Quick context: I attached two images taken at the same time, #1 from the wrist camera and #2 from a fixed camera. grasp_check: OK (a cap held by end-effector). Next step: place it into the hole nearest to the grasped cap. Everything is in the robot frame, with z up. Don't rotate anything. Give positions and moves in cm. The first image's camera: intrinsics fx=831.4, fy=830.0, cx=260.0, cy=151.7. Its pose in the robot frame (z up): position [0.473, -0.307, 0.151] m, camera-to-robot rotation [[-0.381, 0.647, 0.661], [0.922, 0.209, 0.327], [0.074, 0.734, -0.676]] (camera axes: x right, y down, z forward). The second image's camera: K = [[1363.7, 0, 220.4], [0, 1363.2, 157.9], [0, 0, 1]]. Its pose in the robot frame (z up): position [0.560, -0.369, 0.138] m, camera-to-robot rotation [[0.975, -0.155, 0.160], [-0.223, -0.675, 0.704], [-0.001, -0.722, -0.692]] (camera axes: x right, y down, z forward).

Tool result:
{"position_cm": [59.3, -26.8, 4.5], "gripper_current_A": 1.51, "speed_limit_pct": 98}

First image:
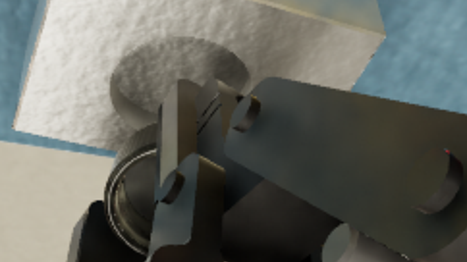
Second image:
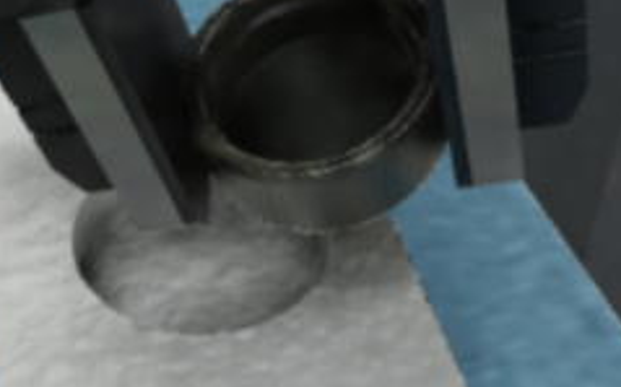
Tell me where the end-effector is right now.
[59.3, -26.8, 4.5]
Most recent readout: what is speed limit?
98%
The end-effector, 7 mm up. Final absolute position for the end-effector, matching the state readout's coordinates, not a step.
[59.3, -26.8, 5.2]
